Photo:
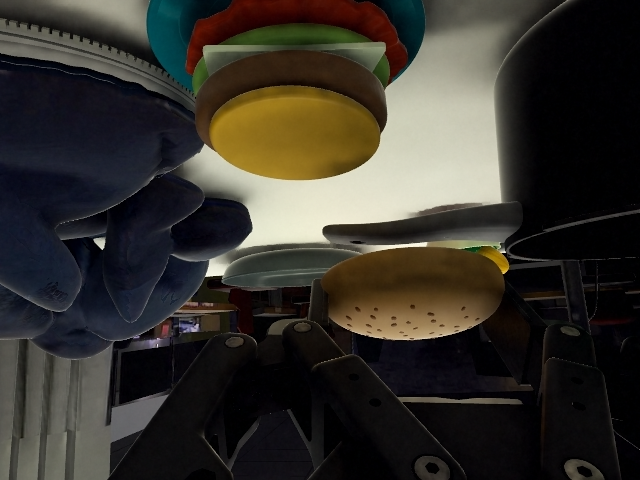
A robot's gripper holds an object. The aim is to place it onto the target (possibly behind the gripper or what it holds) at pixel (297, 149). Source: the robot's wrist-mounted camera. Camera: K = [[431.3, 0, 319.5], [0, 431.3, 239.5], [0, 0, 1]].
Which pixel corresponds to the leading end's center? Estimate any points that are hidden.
(407, 280)
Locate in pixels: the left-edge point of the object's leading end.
(321, 282)
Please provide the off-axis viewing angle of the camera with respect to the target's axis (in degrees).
66.8°
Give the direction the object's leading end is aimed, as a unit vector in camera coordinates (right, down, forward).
[0.01, -0.90, 0.43]
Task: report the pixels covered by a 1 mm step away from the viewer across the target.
1.2
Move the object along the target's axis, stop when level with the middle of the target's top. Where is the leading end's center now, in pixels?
(396, 162)
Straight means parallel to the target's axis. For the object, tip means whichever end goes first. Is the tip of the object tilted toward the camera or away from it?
away
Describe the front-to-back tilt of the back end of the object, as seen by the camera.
Leaning toward the camera
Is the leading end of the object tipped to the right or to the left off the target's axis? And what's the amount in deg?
right, 2.3°
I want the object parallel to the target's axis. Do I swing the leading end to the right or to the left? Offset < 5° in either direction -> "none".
none
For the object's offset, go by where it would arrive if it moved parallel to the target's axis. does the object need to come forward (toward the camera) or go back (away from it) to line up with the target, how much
forward, 22.8 mm
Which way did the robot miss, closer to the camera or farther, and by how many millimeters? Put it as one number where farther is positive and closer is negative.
+22.8 mm
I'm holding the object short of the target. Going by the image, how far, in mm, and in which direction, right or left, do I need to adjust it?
37.0 mm, left
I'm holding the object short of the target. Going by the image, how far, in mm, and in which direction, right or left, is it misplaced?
37.0 mm, right
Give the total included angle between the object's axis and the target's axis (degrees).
14.6°
